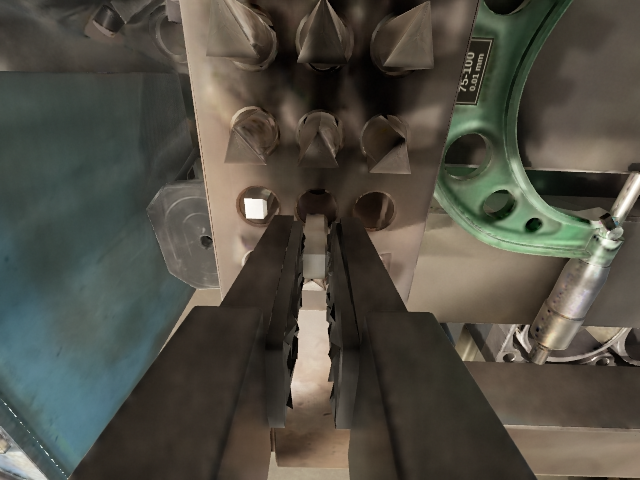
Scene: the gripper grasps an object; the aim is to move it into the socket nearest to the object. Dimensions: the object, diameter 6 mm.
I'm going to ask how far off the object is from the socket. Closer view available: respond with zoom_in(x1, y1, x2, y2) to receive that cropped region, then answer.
zoom_in(260, 160, 400, 300)
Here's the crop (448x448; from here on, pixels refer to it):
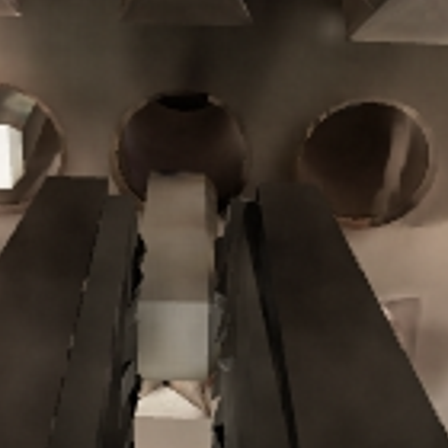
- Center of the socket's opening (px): (180, 159)
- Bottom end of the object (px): (182, 202)
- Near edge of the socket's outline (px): (183, 95)
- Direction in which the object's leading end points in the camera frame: [0.00, -0.40, 0.91]
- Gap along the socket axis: 0.9 mm
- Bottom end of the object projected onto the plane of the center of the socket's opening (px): (182, 198)
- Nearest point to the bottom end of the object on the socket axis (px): (180, 162)
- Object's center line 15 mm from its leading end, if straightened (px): (178, 284)
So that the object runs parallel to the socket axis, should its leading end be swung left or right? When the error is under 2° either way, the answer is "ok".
ok
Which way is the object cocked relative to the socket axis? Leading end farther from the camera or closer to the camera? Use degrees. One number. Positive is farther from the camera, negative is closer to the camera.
5
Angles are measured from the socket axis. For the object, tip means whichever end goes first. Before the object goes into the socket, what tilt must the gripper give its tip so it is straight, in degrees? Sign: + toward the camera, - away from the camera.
+5°
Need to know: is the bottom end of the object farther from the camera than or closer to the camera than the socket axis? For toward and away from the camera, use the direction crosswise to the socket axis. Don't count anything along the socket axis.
Farther
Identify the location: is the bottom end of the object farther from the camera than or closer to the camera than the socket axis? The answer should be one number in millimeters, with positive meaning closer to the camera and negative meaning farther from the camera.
-3.9
